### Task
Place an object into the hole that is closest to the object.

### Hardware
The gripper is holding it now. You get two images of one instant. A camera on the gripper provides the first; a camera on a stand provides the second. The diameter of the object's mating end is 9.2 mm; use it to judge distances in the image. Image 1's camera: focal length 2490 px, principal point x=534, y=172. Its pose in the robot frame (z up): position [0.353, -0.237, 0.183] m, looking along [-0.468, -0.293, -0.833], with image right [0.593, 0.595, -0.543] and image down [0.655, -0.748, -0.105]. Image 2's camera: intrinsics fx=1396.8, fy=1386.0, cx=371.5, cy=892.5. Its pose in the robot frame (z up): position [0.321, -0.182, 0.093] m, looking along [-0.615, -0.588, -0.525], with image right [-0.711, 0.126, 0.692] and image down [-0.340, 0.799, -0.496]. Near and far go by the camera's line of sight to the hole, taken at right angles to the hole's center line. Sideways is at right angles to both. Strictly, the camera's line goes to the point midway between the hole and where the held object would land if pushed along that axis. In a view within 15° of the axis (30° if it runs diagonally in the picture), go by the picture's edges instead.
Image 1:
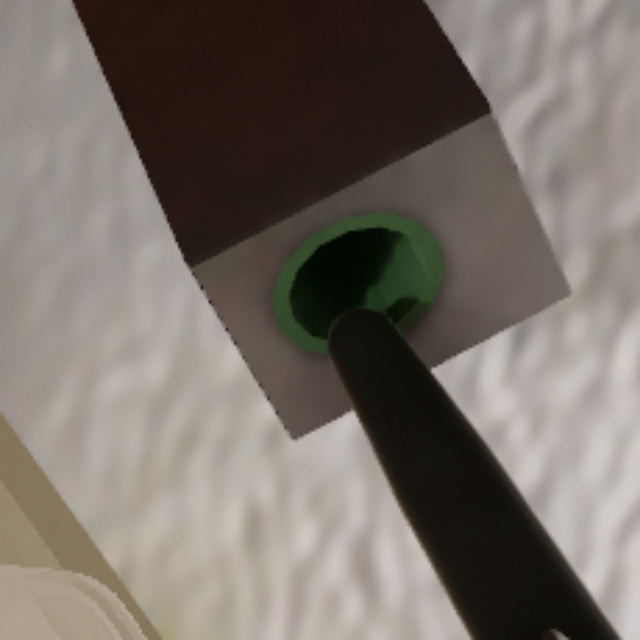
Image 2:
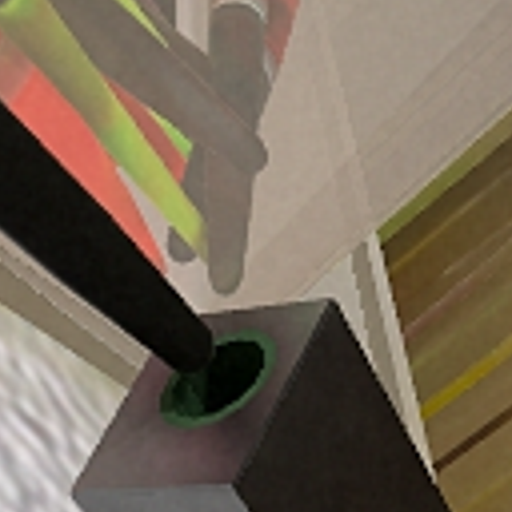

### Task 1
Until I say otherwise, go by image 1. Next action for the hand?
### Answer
Tilt the object's tail end 4° to the left and 15° toward the viewer, pivoting on its leading end. Shift the object 1.8 mm to the right and 2.2 mm toward the viewer. Then push it straight in.
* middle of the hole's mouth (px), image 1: x=358, y=285
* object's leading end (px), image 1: x=350, y=322
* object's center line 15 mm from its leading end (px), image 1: x=445, y=476
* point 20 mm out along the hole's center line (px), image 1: x=450, y=464
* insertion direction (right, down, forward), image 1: [-0.36, -0.58, 0.73]
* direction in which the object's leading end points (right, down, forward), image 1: [-0.49, -0.70, 0.52]
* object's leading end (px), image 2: x=203, y=360
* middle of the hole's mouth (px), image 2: x=217, y=378
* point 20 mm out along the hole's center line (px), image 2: x=100, y=201
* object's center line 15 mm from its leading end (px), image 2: x=85, y=250
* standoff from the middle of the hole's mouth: 0.8 mm
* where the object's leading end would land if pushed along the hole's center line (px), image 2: x=207, y=366
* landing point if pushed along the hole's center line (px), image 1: x=346, y=316
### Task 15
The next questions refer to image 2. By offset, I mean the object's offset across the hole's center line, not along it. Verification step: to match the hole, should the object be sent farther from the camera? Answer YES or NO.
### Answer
NO
